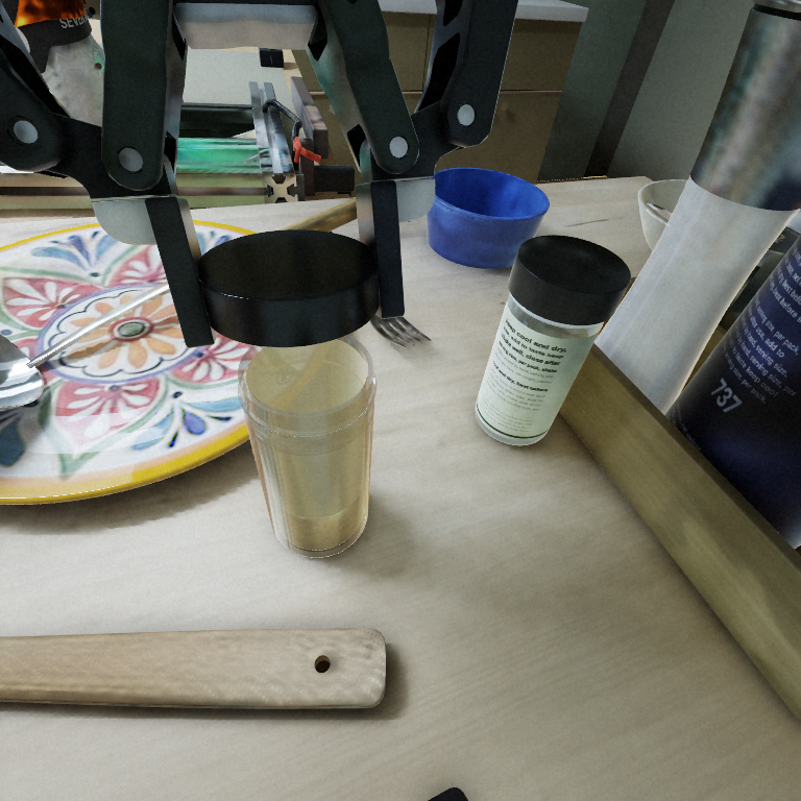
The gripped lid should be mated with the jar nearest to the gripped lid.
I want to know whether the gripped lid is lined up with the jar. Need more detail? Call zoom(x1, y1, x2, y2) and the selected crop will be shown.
zoom(150, 180, 430, 460)
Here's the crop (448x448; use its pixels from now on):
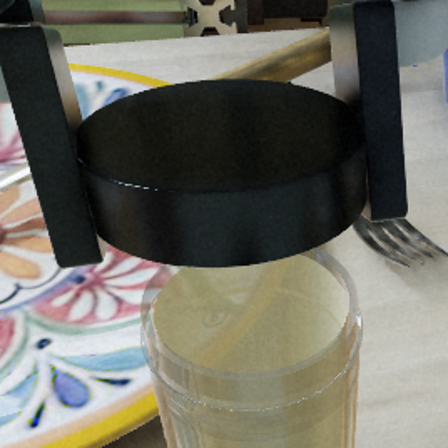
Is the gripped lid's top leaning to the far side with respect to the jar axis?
yes
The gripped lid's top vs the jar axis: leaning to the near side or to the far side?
far side
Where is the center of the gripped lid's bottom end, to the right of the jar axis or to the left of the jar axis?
left
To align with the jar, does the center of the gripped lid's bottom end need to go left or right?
right
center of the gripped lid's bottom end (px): [231, 194]
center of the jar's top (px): [251, 299]
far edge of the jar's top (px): [245, 233]
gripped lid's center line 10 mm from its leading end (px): [224, 143]
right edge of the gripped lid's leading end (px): [365, 185]
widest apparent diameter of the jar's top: 218 px
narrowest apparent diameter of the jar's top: 145 px
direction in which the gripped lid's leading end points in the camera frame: [-0.03, 0.77, 0.63]
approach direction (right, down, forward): [-0.08, 0.68, 0.72]
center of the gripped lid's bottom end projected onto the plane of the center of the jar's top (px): [241, 299]
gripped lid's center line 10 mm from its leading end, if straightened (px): [226, 147]
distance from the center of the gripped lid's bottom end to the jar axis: 2 mm
